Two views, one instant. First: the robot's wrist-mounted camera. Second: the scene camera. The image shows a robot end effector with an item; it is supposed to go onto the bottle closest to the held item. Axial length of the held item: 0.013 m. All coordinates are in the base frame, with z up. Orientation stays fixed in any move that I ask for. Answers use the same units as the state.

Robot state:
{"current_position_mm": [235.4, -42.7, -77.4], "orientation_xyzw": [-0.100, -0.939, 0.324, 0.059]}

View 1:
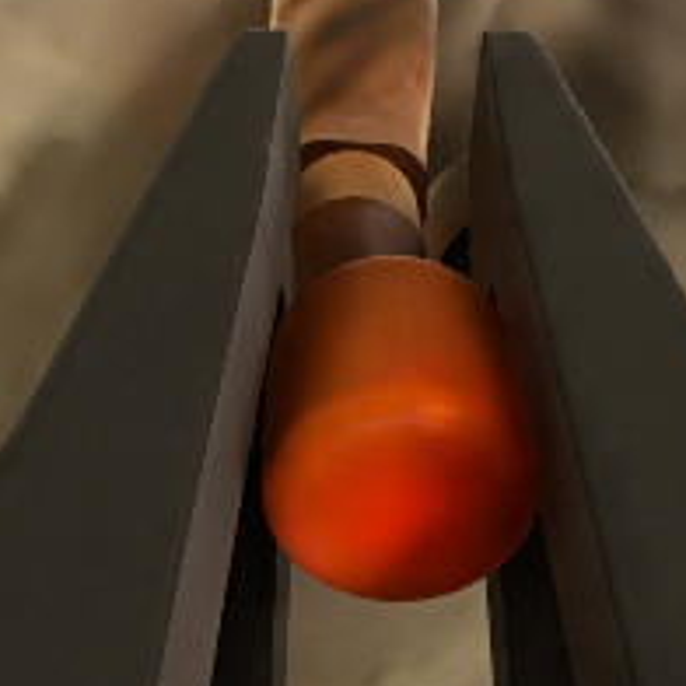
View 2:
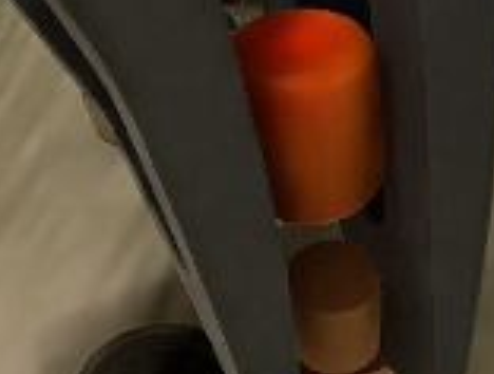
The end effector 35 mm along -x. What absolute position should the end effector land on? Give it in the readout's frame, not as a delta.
[200.4, -42.7, -77.4]
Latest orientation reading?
[-0.100, -0.939, 0.324, 0.059]
